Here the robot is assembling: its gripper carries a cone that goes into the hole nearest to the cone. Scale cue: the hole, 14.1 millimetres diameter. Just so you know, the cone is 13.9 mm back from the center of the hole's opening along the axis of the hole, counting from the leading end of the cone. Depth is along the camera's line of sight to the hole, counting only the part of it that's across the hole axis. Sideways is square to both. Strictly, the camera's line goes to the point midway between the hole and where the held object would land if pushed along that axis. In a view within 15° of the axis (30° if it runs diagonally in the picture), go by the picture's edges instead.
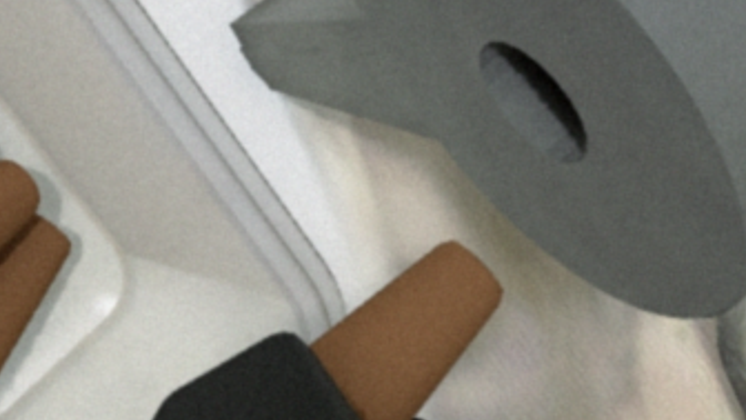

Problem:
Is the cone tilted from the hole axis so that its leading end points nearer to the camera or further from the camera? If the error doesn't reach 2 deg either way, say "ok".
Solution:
Nearer
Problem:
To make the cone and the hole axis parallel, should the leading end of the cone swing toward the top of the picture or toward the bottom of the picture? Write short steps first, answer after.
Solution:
Leading end at (479, 263)
10 mm back along its center line: (403, 341)
If it were straight, that would be at (400, 332)
The difference has a component of 9.1 px toward the bottom of the picture
At about 11.14 px/mm, that's 9.1 / 11.14 = 0.8 mm
Its back end leans asin(0.8 / 10) = 5° that way, so its leading end points toward the top of the picture
Answer: Down
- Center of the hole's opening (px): (532, 103)
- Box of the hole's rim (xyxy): [479, 41, 587, 163]
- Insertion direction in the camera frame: [0.73, -0.58, 0.35]
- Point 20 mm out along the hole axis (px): (376, 232)
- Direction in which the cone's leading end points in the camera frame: [0.71, -0.69, 0.16]
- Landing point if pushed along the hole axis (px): (584, 173)
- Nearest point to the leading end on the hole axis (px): (425, 191)
